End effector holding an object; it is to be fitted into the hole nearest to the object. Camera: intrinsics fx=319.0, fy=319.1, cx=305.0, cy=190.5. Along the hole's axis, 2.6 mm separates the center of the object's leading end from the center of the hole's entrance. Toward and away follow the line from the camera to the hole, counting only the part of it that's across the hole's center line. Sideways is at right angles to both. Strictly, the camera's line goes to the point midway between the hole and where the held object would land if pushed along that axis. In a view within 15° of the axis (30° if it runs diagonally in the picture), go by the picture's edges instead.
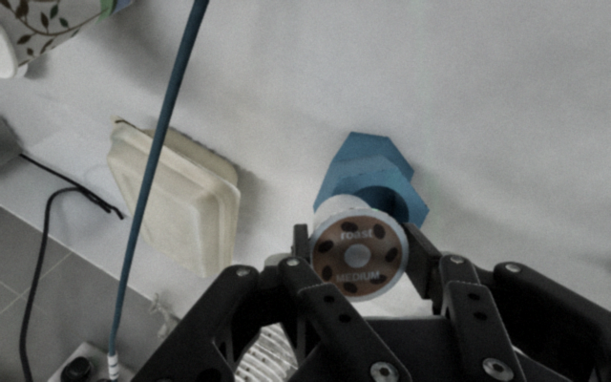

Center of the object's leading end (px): (342, 222)
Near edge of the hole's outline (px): (359, 189)
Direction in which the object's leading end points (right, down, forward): [-0.05, -0.30, 0.95]
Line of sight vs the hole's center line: 27.2°
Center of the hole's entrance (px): (373, 219)
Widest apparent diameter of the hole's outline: 72 px
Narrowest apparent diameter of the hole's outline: 64 px
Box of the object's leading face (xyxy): [313, 193, 371, 249]
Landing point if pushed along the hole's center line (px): (342, 220)
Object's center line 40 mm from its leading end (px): (355, 253)
